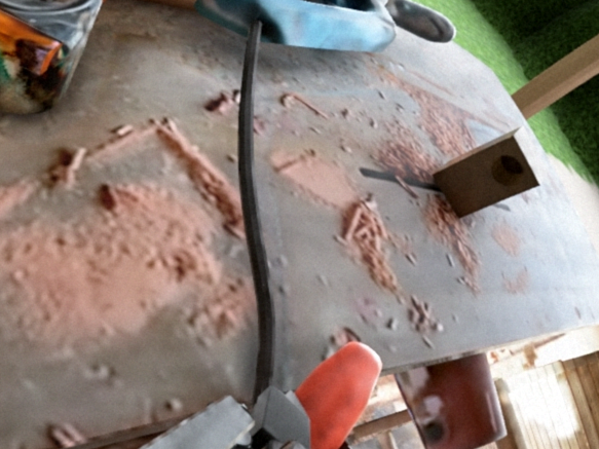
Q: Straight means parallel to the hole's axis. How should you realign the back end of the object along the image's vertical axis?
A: Tilt it up
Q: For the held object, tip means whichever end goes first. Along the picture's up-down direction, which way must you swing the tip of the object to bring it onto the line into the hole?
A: Downward
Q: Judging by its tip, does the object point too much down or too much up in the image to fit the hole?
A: up
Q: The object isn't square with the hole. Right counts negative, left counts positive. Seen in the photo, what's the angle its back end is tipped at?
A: 6°
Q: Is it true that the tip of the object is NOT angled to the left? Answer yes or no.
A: yes
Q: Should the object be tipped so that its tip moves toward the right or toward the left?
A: Its tip should move toward the left.
